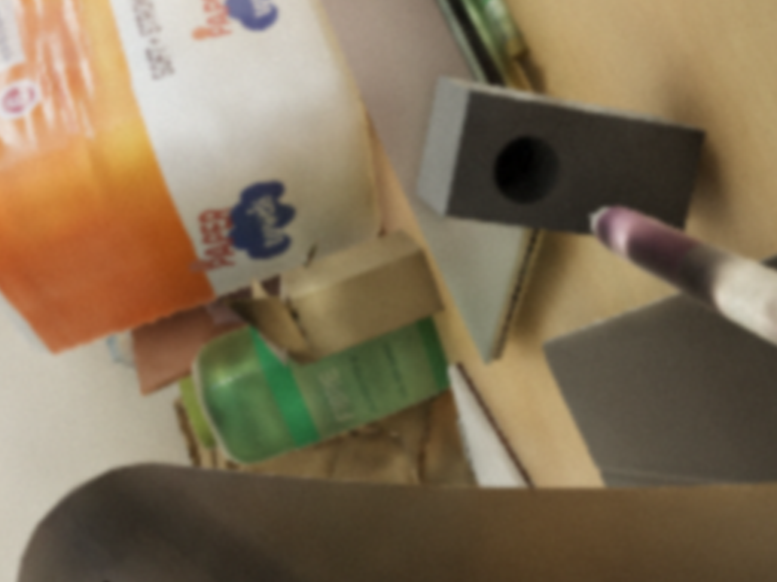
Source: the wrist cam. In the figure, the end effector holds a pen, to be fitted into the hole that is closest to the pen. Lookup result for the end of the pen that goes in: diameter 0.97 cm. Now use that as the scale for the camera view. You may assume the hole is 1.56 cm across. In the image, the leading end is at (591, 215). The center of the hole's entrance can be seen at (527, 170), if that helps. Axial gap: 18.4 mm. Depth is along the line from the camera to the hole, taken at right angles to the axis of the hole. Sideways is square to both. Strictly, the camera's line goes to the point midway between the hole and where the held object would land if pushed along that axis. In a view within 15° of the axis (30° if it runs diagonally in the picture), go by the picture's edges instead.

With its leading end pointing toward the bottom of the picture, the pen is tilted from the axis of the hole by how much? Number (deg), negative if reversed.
1.5

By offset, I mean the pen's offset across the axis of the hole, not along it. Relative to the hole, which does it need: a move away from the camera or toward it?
toward

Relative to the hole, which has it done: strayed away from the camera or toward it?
away
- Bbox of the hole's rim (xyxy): [494, 135, 559, 204]
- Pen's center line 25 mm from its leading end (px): (646, 243)
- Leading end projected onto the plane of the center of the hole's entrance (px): (558, 196)
